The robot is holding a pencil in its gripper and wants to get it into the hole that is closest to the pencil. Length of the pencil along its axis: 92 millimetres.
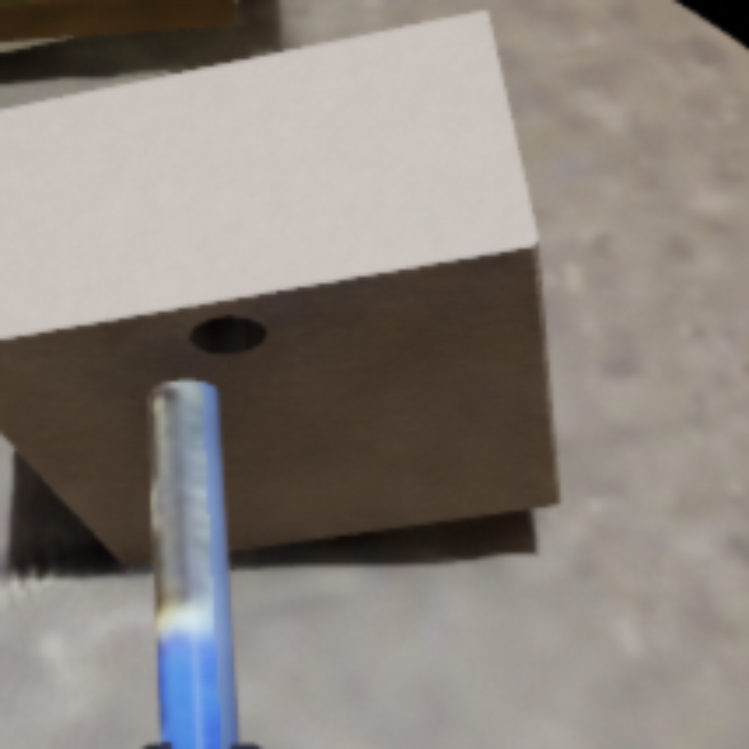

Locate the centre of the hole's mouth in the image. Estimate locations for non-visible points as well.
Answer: [228, 335]
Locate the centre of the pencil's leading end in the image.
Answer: [183, 394]
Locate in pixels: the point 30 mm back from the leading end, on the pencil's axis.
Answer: [195, 650]
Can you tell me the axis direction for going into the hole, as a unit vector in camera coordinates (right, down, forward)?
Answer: [-0.06, -0.83, 0.55]
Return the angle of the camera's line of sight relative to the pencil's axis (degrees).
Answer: 66°
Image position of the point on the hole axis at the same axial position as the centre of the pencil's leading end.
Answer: [230, 374]
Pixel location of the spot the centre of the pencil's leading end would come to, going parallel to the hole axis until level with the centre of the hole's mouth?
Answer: [181, 356]
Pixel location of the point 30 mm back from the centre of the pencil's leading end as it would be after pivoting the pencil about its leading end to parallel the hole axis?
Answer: [192, 646]
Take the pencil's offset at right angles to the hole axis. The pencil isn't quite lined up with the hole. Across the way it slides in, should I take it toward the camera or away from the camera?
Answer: toward
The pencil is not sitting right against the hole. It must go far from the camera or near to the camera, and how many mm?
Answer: Near to the camera, by 4.6 mm.
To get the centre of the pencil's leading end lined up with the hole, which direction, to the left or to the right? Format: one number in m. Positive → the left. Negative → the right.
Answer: -0.0057
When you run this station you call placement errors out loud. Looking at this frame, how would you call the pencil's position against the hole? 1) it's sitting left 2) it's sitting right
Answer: 1
